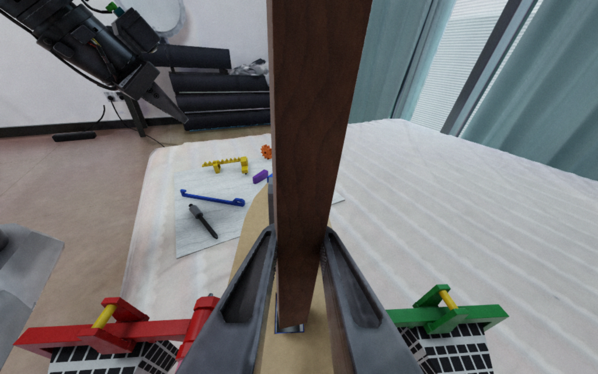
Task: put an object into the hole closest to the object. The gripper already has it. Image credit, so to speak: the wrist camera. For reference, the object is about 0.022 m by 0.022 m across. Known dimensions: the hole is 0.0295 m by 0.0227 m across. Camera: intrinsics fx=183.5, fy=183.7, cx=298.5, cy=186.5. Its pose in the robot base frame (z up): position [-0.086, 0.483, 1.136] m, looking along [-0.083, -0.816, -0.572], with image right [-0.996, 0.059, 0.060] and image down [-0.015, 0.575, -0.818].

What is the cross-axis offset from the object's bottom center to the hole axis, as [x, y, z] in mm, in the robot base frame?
[1.2, -3.5, 0.0]

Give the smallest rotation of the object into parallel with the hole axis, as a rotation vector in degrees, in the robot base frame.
[0, 0, 0]

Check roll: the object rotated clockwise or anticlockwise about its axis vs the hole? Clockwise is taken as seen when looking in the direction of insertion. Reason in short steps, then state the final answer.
Across its bottom, its midline runs from (278, 313) to (303, 308)
Matched to the hole, that would run from (278, 311) to (304, 310)
So it's rolled about 8° anticlockwise
Final answer: Anticlockwise

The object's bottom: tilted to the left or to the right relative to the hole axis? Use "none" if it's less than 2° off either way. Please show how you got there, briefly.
Bottom at (291, 311)
50 mm back along its center line: (293, 279)
If it were straight, that would be at (293, 278)
The difference has a component of 0.5 px to the left
At about 1.49 px/mm, that's 0.5 / 1.49 = 0.3 mm
Its back end leans asin(0.3 / 50) = 0° that way
Final answer: none

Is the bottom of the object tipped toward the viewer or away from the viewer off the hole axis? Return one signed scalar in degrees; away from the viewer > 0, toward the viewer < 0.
0

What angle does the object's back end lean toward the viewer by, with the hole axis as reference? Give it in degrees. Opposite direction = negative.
0

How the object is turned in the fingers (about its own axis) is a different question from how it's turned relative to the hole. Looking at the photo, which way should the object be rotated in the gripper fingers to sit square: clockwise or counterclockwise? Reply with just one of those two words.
clockwise

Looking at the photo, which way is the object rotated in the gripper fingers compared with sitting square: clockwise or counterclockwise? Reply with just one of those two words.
counterclockwise

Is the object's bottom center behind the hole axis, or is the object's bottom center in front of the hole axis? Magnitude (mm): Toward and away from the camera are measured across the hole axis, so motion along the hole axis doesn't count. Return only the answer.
In front, 3.4 mm

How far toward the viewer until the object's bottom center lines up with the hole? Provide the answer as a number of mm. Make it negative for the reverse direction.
-3.4

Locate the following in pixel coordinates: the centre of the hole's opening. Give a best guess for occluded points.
(289, 310)

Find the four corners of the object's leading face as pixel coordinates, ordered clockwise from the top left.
(276, 299), (301, 294), (306, 323), (279, 329)

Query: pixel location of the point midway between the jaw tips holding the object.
(298, 232)

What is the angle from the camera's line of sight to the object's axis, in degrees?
21°

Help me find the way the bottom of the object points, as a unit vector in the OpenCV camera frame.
[-0.05, 0.82, 0.58]

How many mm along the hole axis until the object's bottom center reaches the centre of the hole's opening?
8.4 mm

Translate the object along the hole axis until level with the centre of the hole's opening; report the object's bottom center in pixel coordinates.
(290, 315)

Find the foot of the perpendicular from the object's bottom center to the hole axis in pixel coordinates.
(289, 306)
